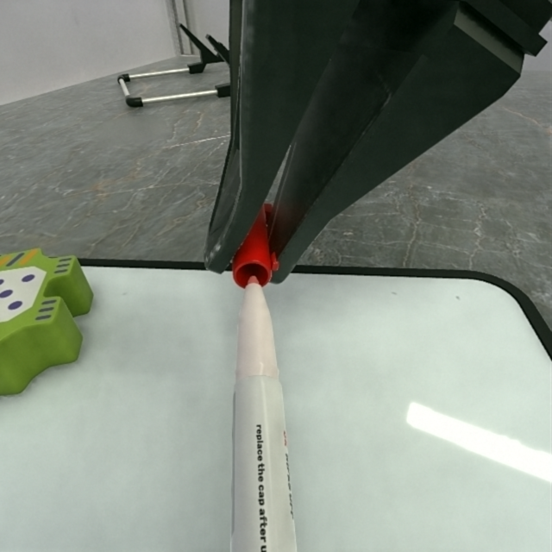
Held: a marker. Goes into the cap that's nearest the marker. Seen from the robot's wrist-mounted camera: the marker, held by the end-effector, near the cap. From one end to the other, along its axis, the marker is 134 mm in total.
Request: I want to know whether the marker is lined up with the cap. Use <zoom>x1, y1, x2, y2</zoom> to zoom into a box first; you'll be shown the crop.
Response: <zoom>190, 240, 320, 370</zoom>
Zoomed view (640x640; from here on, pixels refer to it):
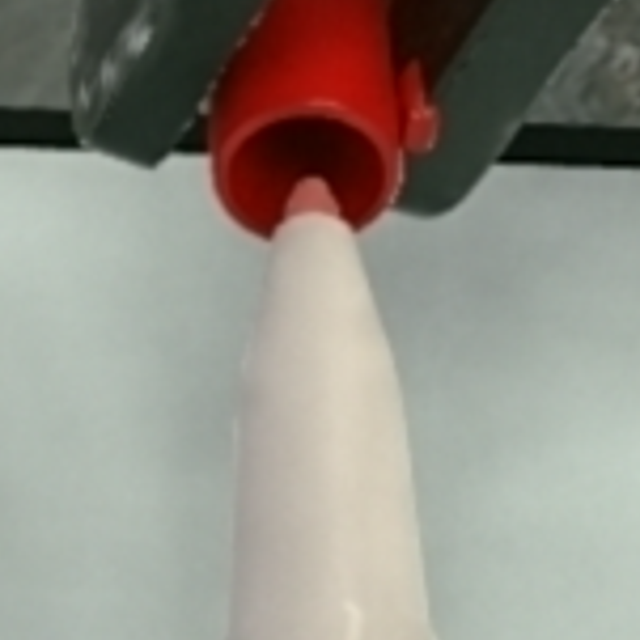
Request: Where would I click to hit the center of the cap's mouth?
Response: (306, 177)
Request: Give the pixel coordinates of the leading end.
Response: (311, 184)
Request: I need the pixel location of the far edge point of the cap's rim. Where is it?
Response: (310, 237)
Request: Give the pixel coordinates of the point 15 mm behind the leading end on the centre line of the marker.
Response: (320, 397)
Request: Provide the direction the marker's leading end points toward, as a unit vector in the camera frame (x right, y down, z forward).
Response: [-0.07, -0.69, 0.72]
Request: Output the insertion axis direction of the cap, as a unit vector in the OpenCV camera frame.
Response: [-0.09, -0.64, 0.76]
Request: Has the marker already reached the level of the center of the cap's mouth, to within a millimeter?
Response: yes
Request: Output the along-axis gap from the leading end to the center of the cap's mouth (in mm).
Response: 0
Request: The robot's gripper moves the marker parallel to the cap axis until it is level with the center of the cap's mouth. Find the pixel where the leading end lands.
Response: (311, 180)
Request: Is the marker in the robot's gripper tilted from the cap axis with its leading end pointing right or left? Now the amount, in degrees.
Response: 1° right
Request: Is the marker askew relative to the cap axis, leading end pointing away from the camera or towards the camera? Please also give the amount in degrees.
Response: 4° towards
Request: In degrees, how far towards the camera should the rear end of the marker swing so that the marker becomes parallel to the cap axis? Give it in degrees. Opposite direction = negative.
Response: 4
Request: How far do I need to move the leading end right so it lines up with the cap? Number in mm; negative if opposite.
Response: 0
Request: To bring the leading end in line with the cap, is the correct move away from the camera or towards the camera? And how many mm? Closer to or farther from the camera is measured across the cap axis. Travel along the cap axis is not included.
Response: 0 mm
